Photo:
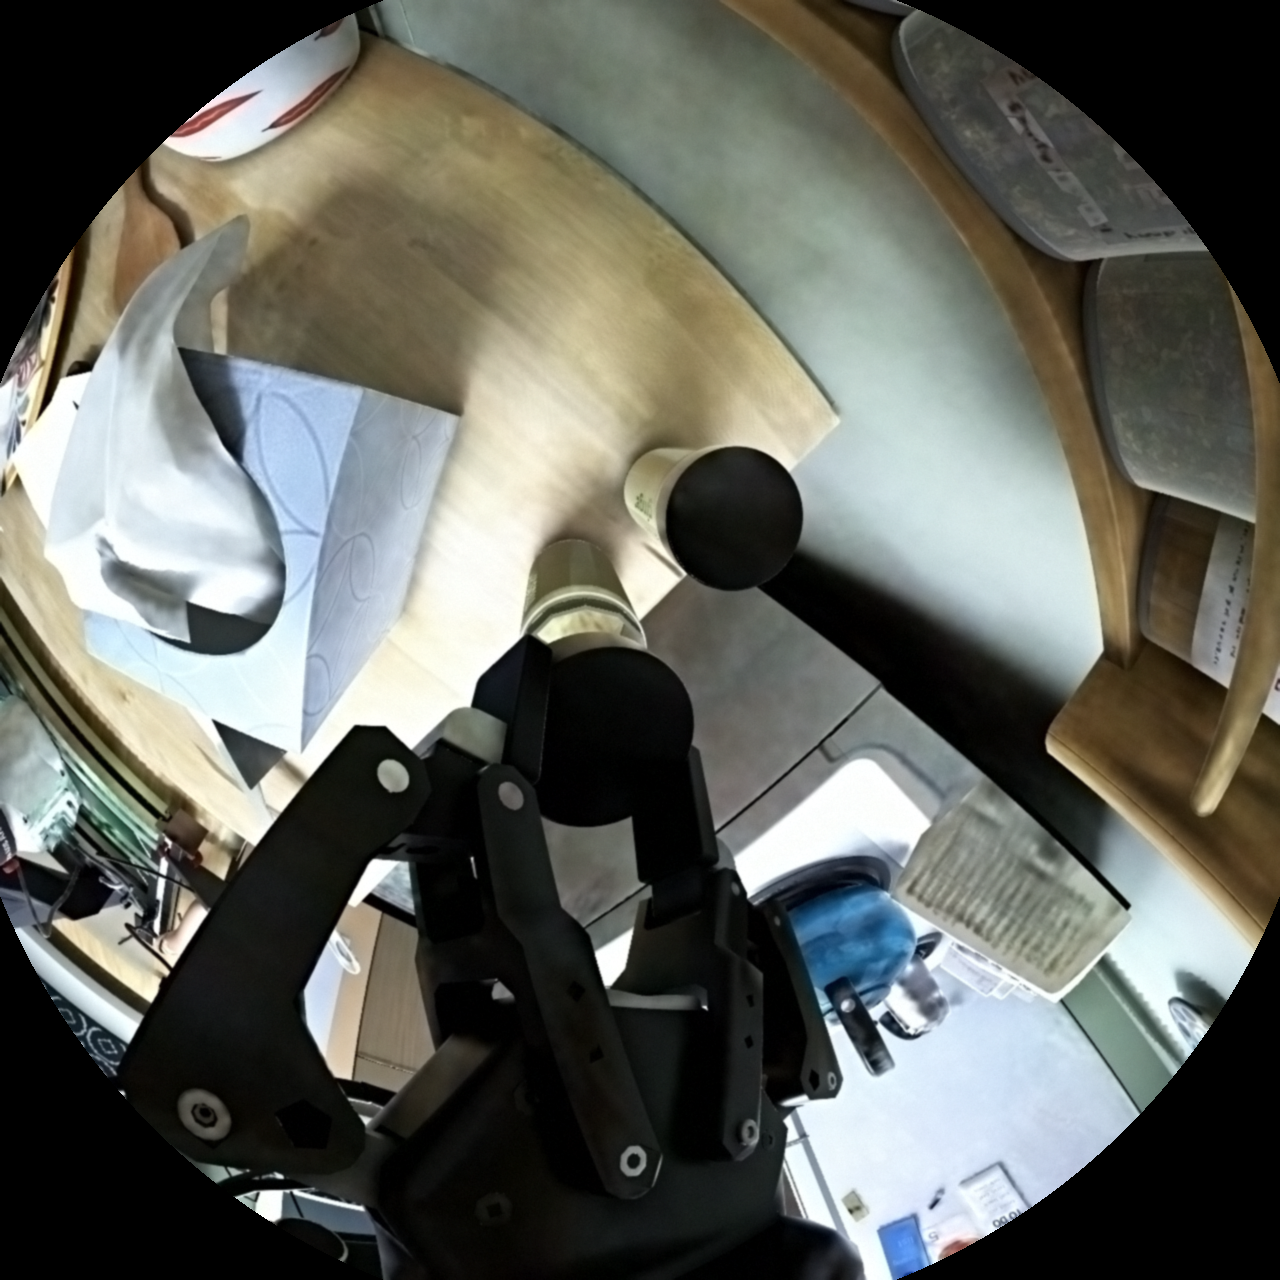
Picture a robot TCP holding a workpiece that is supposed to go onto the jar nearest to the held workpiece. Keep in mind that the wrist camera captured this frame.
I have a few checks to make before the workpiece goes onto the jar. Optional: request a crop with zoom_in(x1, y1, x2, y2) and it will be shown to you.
zoom_in(430, 520, 810, 900)
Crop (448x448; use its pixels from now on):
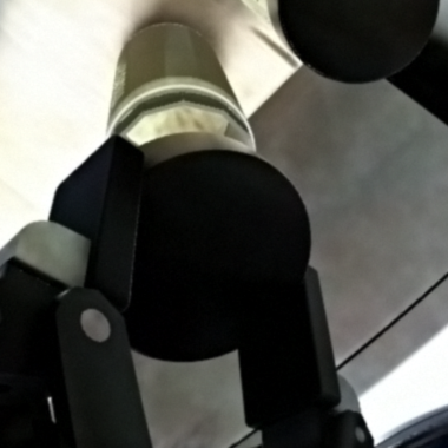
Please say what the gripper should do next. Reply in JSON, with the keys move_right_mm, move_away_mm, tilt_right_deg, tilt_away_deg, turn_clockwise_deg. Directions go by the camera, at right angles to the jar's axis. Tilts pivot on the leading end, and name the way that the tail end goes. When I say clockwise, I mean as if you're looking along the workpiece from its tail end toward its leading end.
{"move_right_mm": 1.7, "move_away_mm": 2.4, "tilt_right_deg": -14, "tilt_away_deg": 5, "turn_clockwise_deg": 0}
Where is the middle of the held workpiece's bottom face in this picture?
(187, 239)
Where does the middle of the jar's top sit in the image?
(183, 174)
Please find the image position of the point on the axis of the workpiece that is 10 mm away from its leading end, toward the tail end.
(202, 259)
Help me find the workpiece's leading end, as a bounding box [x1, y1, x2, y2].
[76, 131, 286, 332]
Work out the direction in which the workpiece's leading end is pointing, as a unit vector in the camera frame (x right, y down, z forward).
[-0.41, -0.26, 0.88]
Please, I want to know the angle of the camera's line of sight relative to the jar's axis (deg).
26
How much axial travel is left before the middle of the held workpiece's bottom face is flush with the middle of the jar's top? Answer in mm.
38 mm
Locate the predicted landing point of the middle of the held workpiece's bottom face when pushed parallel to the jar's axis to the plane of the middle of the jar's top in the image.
(176, 167)
